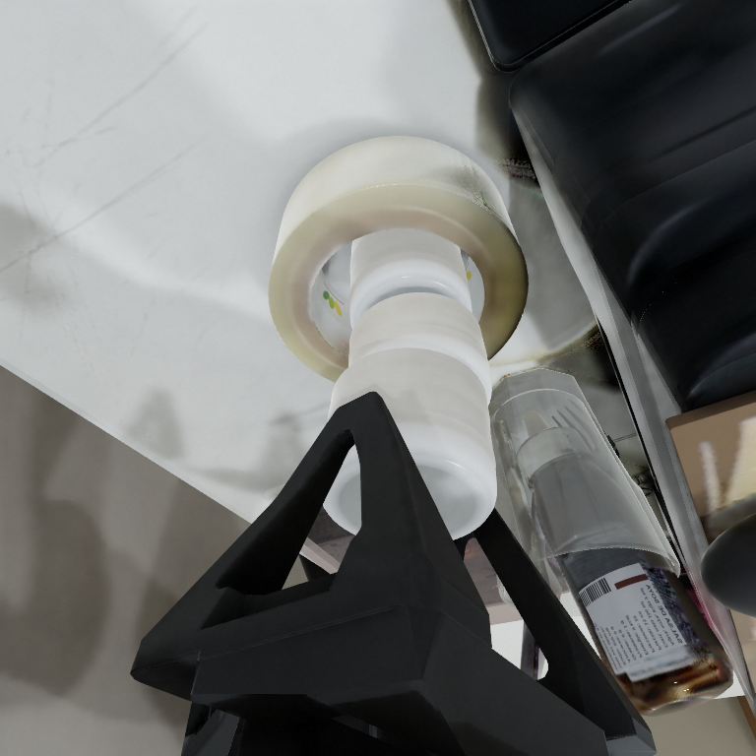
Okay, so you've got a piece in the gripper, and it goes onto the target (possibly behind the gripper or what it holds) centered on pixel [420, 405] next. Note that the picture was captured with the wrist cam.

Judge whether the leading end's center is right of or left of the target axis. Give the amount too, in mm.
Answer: 4.4 mm left
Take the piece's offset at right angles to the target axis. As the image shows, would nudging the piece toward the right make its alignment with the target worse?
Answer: No
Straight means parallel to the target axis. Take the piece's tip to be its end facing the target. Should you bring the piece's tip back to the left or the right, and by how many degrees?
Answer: The left, 4°
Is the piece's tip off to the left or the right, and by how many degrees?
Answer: The right, 4°
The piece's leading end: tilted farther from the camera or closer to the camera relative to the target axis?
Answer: Farther
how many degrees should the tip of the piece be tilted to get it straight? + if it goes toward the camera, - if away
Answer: +3°
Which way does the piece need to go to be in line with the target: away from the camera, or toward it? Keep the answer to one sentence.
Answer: It needs to go away from the camera.
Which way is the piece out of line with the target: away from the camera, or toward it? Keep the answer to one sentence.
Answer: It is out of line toward the camera.
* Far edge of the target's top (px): (423, 446)
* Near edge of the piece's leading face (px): (403, 347)
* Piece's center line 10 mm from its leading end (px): (408, 428)
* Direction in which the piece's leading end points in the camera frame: [0.06, -0.69, 0.72]
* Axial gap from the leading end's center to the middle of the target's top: 6.2 mm
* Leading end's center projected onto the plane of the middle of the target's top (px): (407, 393)
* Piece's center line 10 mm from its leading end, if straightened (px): (410, 429)
